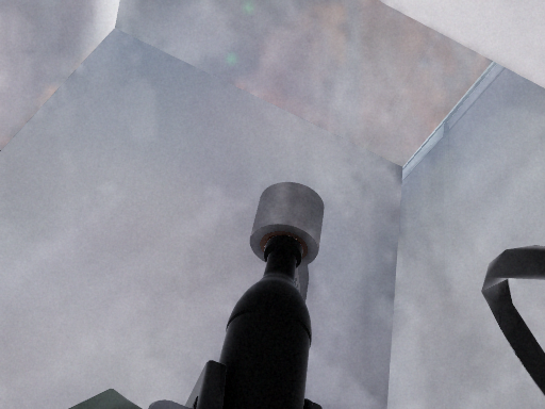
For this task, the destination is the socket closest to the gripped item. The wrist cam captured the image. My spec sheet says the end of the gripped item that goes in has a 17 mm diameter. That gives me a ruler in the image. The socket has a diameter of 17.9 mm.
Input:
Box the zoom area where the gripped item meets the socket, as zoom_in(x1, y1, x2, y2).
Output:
zoom_in(170, 180, 360, 370)
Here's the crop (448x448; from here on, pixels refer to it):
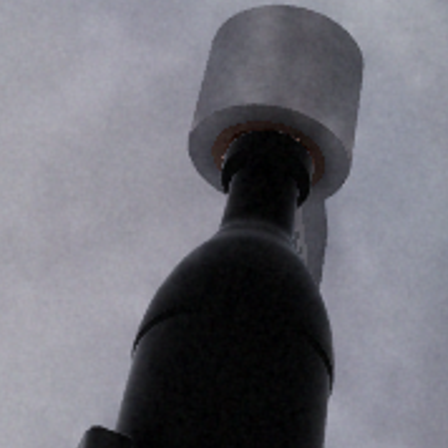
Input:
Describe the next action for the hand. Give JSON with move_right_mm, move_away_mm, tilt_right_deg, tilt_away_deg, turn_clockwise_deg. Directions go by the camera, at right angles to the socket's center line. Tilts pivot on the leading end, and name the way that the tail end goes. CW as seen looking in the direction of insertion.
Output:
{"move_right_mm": -0.3, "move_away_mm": 4.5, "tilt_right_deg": 0, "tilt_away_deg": 10, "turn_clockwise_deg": 0}
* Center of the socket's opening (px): [268, 158]
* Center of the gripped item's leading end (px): [269, 161]
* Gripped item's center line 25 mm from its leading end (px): [252, 256]
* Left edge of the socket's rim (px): [222, 150]
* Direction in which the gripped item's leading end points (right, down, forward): [0.14, -0.59, 0.80]
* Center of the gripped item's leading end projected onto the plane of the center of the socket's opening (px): [272, 144]
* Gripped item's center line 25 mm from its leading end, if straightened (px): [248, 271]
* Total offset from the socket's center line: 4.5 mm
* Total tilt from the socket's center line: 10°
